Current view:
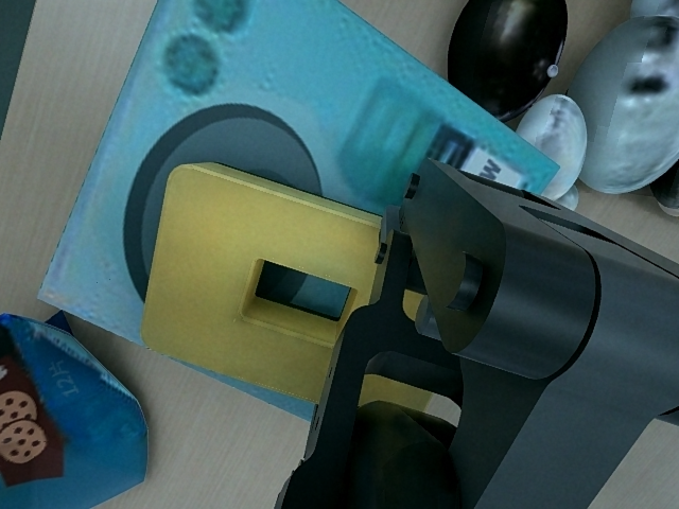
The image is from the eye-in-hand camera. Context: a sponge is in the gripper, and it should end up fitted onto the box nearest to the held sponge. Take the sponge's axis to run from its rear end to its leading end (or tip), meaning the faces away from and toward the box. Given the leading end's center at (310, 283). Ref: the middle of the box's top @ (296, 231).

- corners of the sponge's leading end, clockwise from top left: (202, 154), (469, 243), (403, 395), (164, 320)

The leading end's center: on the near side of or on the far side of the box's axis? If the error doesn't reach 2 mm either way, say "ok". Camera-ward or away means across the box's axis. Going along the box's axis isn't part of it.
far side

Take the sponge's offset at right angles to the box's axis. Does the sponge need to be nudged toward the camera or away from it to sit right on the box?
Toward it
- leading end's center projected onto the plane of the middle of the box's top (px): (310, 274)
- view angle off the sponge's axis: 21 degrees
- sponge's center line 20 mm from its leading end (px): (304, 304)

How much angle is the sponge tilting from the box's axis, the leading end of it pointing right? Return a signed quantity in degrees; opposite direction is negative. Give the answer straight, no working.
6

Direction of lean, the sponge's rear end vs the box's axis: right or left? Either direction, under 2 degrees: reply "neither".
left

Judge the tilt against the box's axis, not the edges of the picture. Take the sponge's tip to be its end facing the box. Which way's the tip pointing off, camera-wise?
Away from the camera.

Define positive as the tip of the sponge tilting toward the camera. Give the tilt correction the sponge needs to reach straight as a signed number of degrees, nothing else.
3
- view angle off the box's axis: 16 degrees
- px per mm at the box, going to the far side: 2.5
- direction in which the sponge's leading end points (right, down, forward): [0.03, -0.27, 0.96]

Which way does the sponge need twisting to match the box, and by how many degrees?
Clockwise, 12°

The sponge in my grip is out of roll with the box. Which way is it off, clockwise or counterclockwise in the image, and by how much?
Counterclockwise, by 12°.
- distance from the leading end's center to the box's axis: 18.9 mm
